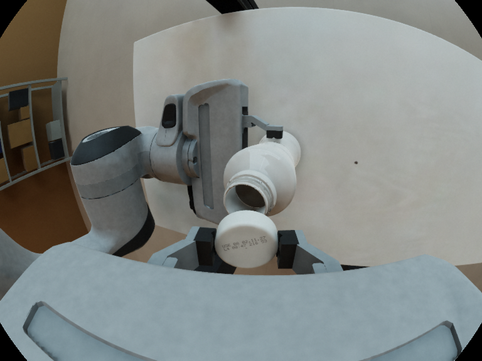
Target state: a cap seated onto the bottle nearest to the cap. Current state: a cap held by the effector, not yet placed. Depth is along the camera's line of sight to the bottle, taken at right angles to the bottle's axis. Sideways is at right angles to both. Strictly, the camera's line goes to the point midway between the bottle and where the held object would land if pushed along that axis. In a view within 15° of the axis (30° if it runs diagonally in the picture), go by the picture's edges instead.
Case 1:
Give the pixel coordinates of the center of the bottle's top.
(244, 204)

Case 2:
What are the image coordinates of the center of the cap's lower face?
(247, 235)

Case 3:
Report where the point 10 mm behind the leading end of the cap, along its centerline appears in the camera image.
(246, 245)

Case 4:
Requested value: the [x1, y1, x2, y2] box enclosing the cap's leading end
[217, 210, 277, 256]

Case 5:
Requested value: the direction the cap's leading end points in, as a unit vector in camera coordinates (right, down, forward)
[0.06, -0.39, 0.92]

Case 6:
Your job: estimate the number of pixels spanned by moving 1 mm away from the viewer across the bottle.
1.2

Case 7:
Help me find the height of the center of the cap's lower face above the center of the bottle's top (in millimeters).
19.7

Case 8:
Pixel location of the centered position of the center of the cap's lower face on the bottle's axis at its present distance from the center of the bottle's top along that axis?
(234, 219)

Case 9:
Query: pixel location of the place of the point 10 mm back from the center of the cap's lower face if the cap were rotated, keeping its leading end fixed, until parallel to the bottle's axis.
(241, 244)

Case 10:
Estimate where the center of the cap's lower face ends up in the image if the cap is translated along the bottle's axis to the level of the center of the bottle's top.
(255, 219)

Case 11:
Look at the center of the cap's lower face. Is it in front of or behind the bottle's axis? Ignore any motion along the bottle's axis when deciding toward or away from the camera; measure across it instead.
behind

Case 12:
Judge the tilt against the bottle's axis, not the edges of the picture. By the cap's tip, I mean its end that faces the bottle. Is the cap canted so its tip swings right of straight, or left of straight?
Left

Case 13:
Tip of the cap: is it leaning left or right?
Left.
